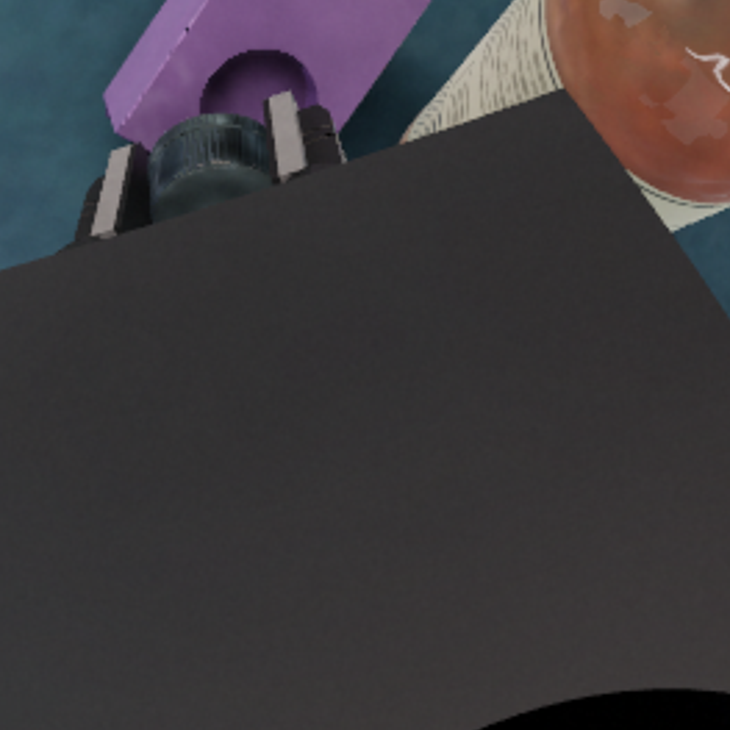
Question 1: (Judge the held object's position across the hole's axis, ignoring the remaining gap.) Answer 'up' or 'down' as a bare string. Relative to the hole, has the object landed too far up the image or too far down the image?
down
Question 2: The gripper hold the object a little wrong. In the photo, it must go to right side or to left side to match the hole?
Right side
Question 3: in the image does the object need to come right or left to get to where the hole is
right
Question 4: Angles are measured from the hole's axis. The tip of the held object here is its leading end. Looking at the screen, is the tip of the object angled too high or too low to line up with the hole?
Too high
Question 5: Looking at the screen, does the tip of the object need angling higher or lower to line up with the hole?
Lower
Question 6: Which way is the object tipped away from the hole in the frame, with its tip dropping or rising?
rising
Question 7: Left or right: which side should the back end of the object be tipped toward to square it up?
Right
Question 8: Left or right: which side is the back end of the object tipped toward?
Left
